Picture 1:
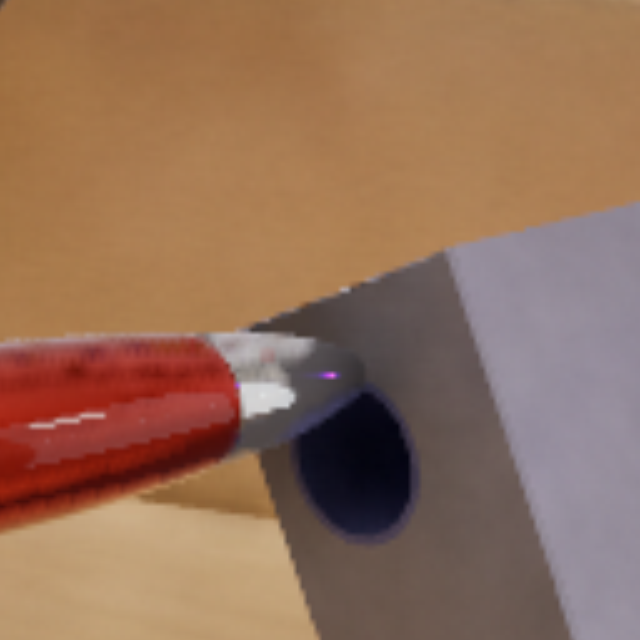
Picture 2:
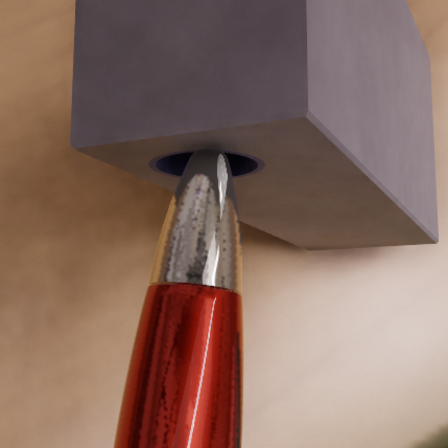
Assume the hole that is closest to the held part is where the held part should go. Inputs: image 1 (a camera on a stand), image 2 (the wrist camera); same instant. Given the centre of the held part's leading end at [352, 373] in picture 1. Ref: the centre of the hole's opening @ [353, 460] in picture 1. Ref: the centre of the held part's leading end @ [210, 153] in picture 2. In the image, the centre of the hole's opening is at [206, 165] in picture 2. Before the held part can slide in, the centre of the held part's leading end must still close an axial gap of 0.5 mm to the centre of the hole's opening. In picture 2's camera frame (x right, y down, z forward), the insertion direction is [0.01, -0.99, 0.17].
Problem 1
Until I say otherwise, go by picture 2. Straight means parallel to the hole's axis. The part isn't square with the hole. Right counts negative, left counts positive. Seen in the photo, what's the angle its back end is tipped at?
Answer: 5°
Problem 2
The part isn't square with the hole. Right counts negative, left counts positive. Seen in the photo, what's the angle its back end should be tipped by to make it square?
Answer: -5°
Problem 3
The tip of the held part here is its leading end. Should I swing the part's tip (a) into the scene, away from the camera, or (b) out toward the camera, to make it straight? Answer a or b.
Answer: b
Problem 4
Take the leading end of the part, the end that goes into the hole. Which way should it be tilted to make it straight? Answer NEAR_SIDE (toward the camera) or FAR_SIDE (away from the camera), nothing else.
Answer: NEAR_SIDE
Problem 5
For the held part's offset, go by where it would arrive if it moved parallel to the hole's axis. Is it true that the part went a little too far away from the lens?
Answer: No
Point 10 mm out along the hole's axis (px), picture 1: [263, 489]
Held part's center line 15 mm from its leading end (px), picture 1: [200, 401]
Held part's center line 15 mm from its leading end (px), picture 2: [196, 289]
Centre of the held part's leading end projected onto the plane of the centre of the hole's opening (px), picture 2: [210, 148]
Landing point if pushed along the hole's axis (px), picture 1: [357, 371]
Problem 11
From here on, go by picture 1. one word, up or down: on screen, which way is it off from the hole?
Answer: up
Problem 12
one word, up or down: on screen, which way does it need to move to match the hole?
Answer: down
